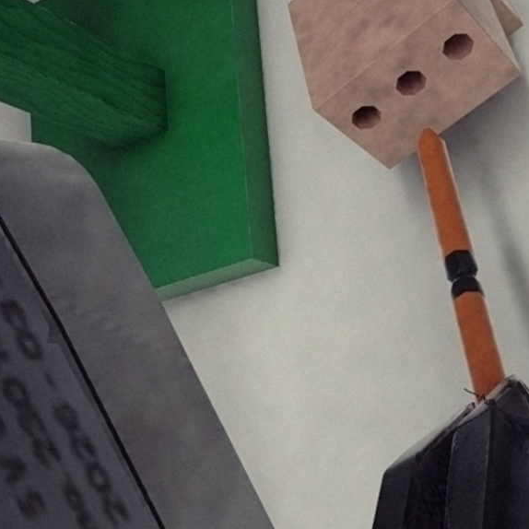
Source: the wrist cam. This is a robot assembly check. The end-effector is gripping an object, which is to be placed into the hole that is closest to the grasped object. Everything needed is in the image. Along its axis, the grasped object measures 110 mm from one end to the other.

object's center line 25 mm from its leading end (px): [442, 193]
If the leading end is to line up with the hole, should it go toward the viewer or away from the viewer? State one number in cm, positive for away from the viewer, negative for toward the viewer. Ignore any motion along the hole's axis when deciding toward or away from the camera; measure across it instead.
0.03
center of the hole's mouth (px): [411, 83]
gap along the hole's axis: 1.88 cm
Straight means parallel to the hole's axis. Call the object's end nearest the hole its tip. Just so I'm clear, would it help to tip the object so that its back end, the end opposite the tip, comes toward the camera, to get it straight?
No
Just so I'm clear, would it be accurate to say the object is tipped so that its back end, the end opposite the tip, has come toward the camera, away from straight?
Yes
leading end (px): [427, 132]
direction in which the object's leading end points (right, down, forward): [-0.16, -0.75, 0.64]
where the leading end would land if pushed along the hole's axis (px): [411, 82]
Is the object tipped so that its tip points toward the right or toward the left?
Its tip points toward the right.
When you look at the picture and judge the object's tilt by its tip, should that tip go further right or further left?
The tip should go further left.
